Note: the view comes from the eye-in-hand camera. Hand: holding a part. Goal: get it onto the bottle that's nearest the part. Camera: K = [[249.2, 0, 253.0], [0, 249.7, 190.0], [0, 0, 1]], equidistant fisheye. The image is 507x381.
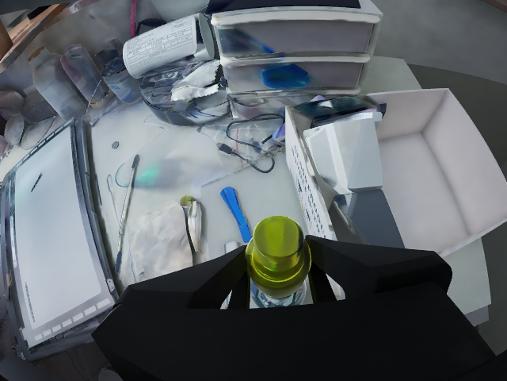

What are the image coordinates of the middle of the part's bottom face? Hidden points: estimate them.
(277, 270)
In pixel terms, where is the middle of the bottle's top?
(276, 292)
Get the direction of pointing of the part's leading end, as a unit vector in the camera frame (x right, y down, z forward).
[0.08, 0.52, 0.85]
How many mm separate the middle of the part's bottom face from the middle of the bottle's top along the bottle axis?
Can't tell exactly from nearly end-on: about 11 to 26 mm. A look from the side would settle it.
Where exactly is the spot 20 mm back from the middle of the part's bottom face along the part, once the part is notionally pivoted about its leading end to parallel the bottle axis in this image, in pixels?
(277, 264)
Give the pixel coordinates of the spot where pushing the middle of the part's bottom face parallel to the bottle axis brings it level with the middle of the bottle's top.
(277, 273)
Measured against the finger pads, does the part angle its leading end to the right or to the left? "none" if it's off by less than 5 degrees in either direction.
none
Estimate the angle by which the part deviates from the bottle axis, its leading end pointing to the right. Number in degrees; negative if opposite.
0
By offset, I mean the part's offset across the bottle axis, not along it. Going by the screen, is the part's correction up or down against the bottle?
The correction is down on the screen.
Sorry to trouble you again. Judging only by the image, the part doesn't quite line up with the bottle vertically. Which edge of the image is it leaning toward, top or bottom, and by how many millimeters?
Top, 11.3 mm
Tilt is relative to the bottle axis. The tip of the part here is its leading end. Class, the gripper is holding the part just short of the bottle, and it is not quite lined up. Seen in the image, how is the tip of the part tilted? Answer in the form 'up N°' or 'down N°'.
down 6°
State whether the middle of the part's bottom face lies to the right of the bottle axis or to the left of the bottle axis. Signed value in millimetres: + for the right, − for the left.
0.9
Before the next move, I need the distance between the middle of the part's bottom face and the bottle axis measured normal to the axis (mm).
11.3
